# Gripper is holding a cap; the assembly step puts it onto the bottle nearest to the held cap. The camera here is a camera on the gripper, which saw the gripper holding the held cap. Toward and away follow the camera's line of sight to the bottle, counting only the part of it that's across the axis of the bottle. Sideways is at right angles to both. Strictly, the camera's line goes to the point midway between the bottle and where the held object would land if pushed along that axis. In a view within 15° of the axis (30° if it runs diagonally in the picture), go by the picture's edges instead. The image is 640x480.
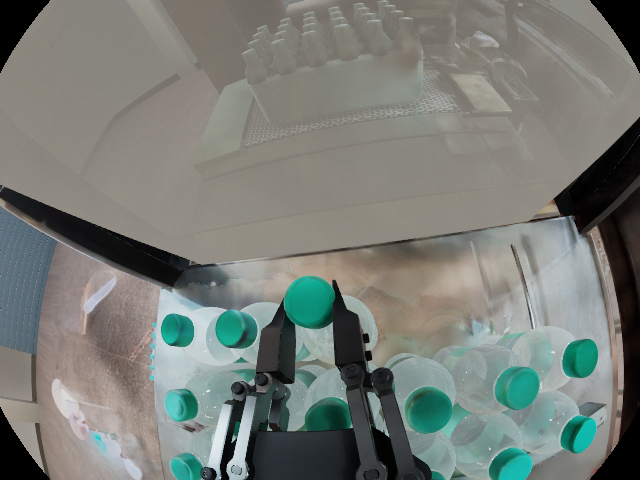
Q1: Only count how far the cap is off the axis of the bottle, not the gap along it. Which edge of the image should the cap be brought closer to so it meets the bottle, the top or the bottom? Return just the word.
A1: bottom

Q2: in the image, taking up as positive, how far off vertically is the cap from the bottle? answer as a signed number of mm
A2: +9.3 mm

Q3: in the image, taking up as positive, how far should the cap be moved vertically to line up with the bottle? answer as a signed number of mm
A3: -9.3 mm

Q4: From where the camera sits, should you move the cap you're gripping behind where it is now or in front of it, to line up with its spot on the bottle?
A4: In front
